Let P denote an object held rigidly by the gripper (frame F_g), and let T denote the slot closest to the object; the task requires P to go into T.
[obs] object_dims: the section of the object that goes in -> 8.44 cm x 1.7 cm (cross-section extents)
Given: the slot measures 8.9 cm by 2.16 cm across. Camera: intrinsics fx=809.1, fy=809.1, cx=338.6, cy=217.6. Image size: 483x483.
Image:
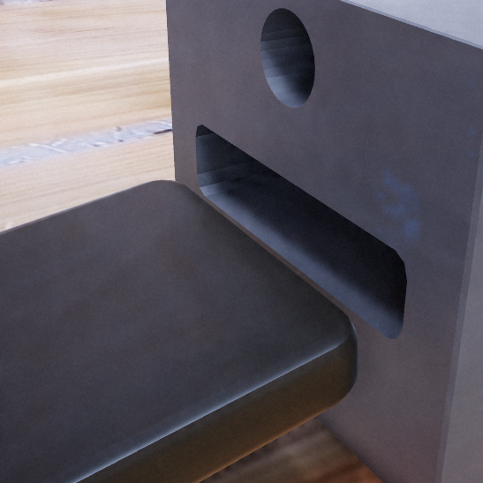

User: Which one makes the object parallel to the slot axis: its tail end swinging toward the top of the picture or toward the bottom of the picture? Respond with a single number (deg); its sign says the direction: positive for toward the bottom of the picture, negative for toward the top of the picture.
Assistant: -5

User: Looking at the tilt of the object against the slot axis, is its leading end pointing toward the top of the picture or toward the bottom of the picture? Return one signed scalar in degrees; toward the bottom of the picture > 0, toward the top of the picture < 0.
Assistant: -5

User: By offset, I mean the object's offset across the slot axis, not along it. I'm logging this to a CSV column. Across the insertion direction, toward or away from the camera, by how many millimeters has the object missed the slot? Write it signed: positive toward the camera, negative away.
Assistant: 1.0

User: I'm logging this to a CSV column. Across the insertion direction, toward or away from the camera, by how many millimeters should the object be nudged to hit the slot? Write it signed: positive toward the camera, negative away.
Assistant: -1.0

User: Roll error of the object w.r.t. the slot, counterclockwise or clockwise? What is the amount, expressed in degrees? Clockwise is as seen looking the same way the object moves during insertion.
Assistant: Clockwise, 1°

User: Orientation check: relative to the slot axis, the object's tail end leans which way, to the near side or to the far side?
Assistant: Far side

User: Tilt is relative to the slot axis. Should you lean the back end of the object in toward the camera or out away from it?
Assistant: toward
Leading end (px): (261, 264)
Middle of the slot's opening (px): (283, 218)
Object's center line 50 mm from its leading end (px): (52, 354)
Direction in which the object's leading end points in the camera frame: [0.80, -0.33, 0.51]
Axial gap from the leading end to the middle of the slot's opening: 10.0 mm
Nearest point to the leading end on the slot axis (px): (248, 229)
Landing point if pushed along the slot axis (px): (296, 253)
